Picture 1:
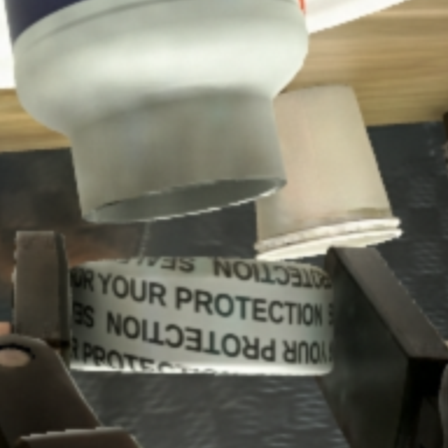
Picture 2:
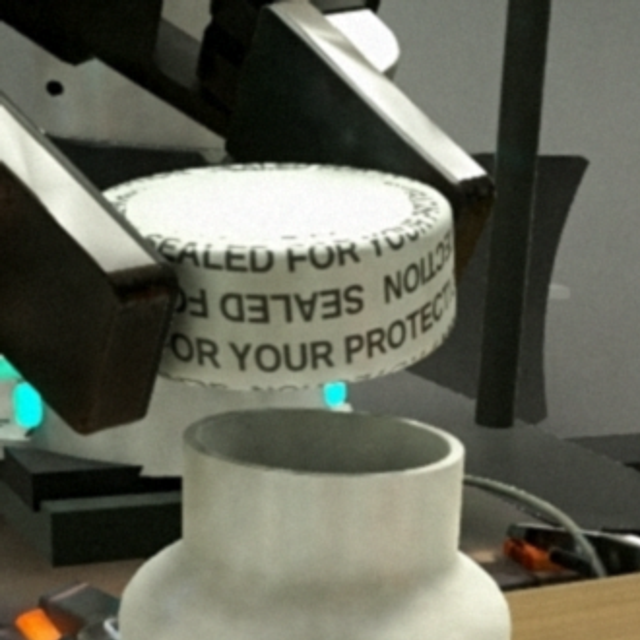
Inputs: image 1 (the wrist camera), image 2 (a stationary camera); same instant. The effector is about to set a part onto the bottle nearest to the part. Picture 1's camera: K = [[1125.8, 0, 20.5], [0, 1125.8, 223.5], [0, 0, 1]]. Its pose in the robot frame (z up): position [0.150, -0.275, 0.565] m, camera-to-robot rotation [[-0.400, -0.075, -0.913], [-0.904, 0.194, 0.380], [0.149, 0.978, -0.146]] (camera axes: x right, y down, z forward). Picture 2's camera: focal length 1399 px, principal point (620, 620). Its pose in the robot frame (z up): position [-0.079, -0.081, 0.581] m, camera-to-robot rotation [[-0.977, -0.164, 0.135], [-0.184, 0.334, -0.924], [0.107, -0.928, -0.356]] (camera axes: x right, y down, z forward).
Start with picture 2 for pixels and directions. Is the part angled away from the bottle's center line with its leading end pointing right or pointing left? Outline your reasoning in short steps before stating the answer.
Leading end at (282, 335)
10 mm back along its center line: (274, 248)
If it were straight, that would be at (284, 246)
The difference has a component of 9.3 px left
At about 9.21 px/mm, that's 9.3 / 9.21 = 1.0 mm
Its back end leans asin(1.0 / 10) = 6° that way, so its leading end points right
Answer: Right

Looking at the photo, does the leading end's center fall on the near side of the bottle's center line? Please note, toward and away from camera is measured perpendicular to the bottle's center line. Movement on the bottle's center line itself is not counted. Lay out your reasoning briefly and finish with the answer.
Picture 2: leading end at (282, 335), bottle at (326, 438)
Picture 1: leading end at (194, 268), bottle at (184, 202)
Let g be the gap along the axis, d the offset away from picture 2's camera, and s the offset to the right in picture 2
s ≈ -5.2 mm
In picture 2 it looks 11.5 mm out along the axis: 0.97 g + 0.25 d = 11.5
In picture 1 it looks -0.2 mm across the axis (right is positive): 0.8 d + 0.59 s = -0.2
Solving: g = 10.9 mm, d = 3.6 mm
Answer: No

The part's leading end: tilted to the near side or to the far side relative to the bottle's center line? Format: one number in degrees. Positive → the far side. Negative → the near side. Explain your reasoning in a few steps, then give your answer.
If it were straight, the part would be seen about 79° from end-on
It's seen about 72° from end-on
Its back end leans 79 - 72 = 7° to the near side, so its leading end points to the far side
Answer: 7
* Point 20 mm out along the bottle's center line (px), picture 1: (206, 329)
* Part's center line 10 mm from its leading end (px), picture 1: (194, 335)
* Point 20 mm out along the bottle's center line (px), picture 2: (331, 263)
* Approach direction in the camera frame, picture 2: [-0.11, 0.93, 0.36]
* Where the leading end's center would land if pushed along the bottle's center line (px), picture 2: (280, 428)
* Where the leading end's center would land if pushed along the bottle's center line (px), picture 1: (182, 196)
